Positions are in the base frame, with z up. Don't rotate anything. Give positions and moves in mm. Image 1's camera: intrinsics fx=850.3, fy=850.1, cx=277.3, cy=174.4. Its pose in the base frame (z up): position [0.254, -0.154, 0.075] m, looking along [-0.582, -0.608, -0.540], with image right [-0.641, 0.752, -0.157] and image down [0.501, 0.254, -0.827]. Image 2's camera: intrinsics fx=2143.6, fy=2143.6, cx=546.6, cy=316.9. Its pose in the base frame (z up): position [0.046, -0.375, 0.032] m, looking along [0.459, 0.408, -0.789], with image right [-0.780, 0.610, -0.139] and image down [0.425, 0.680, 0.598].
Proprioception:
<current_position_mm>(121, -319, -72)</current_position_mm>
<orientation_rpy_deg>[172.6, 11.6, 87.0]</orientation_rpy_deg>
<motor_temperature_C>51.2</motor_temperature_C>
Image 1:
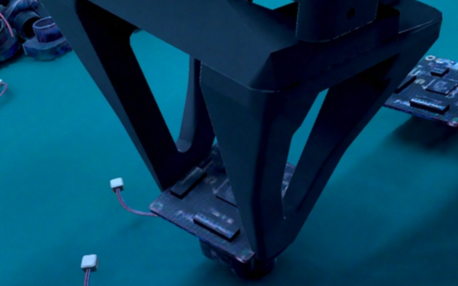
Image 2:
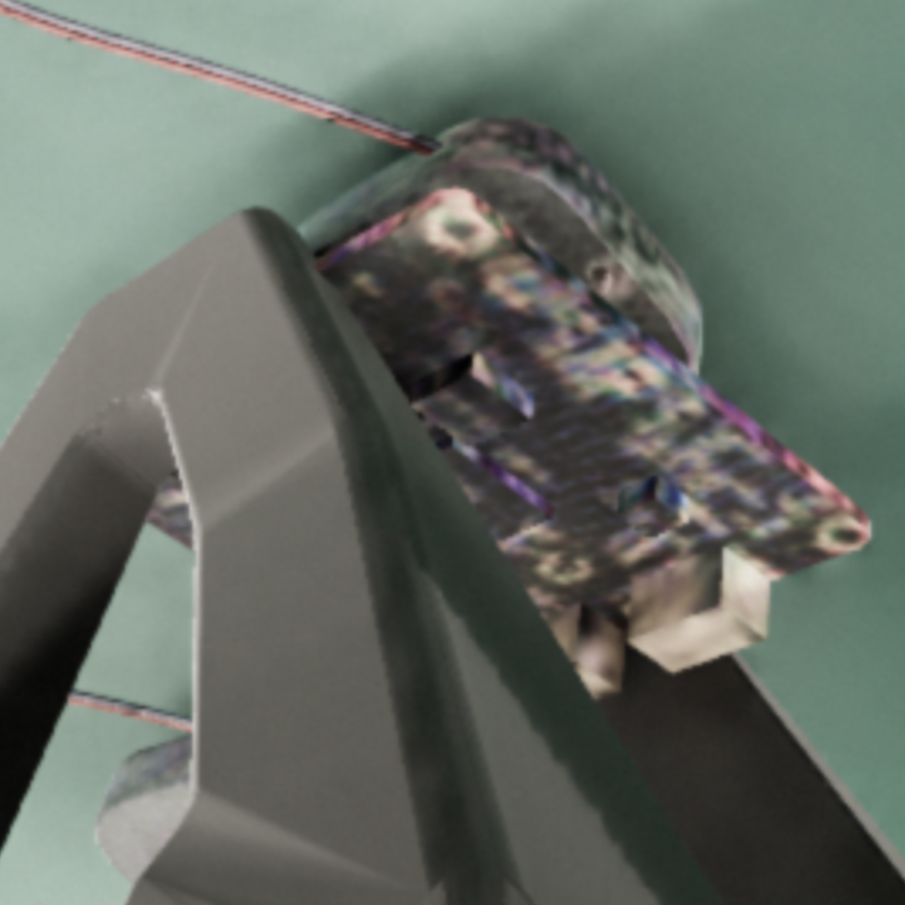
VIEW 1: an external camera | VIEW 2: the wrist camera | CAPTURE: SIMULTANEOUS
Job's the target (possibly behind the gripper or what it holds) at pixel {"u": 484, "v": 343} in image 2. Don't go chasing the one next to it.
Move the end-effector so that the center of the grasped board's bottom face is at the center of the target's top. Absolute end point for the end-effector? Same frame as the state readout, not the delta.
(121, -319, -84)
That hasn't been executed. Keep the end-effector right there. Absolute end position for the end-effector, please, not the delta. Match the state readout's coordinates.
(121, -319, -72)
